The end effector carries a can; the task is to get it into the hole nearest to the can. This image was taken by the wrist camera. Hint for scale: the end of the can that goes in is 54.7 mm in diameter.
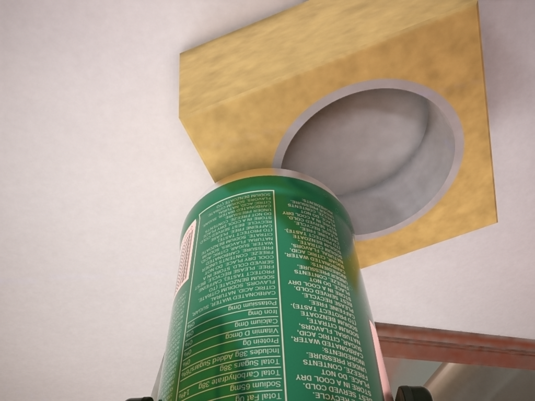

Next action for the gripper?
Swing the can's rear end 6 degrees to the right, pivoting on its leading end. Shift the can 36.3 mm to the right and 8.5 mm toward the viewer. Then push it straight in.
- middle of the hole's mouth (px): (367, 169)
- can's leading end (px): (267, 229)
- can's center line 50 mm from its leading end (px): (272, 368)
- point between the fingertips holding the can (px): (275, 394)
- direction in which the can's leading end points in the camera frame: [-0.03, -0.65, 0.76]
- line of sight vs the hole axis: 40 degrees
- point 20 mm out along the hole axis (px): (387, 210)
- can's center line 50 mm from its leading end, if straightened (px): (292, 362)
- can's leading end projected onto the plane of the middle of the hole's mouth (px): (266, 223)
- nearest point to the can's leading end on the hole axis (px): (370, 175)
